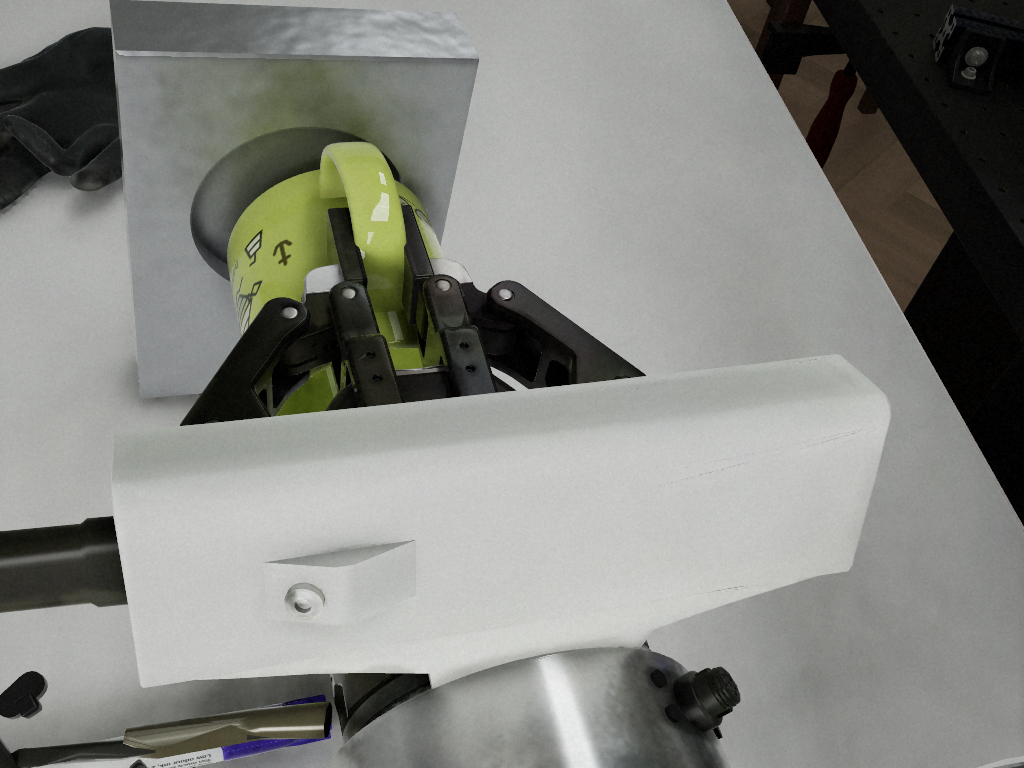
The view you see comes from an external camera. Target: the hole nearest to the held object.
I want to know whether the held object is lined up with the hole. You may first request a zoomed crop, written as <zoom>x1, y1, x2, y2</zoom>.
<zoom>50, 30, 580, 560</zoom>
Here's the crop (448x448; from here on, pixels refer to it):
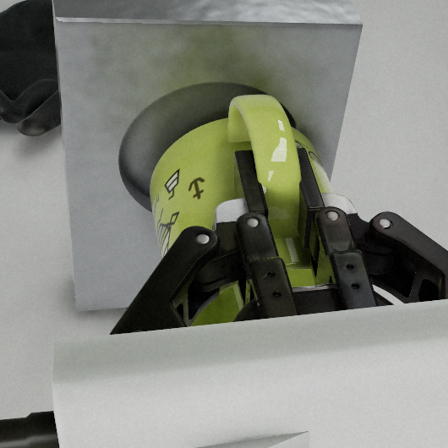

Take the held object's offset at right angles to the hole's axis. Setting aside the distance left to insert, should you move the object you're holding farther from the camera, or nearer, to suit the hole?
Nearer

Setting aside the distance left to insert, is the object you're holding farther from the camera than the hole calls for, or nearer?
Farther
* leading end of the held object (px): [238, 185]
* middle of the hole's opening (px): [212, 158]
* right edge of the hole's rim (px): [300, 136]
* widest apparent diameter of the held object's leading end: 174 px
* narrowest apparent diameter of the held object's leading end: 129 px
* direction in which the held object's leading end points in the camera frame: [-0.29, -0.74, 0.61]
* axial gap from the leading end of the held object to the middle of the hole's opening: 3 mm
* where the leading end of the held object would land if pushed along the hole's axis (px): [237, 182]
